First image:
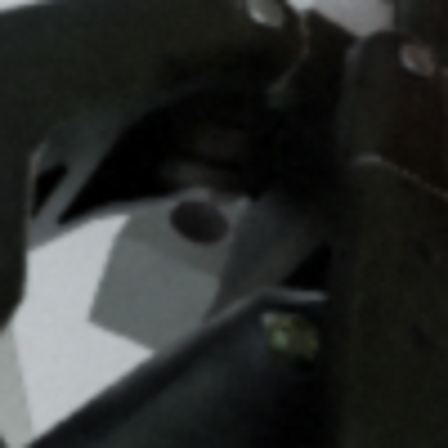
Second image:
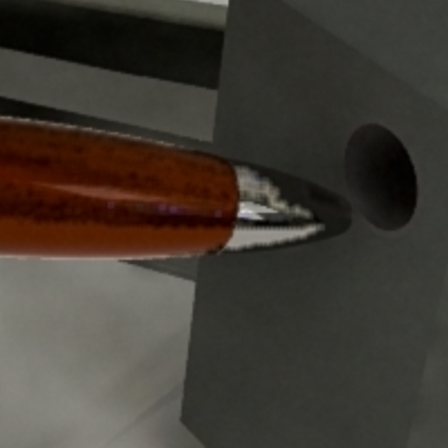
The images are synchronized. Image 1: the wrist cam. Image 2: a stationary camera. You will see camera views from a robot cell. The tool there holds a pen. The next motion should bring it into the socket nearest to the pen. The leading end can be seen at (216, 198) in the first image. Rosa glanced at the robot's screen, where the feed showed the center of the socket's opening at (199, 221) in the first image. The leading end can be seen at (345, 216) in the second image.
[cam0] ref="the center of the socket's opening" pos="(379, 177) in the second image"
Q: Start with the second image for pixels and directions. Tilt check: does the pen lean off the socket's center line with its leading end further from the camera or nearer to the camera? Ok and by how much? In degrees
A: Nearer, 5 deg
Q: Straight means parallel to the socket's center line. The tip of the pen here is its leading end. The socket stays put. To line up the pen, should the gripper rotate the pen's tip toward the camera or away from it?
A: Rotate the tip 5° away from the camera.
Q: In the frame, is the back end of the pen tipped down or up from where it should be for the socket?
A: up
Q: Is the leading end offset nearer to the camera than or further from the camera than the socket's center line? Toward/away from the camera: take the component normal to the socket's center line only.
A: Further
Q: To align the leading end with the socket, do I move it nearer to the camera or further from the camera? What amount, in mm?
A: Nearer, 3 mm
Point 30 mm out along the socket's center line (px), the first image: (247, 101)
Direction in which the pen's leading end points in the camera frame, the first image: [-0.57, 0.48, 0.67]
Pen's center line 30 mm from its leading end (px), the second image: (78, 193)
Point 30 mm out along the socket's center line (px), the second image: (142, 252)
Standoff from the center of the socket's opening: 3 mm
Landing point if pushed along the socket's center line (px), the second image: (369, 208)
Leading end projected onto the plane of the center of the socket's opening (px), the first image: (211, 210)
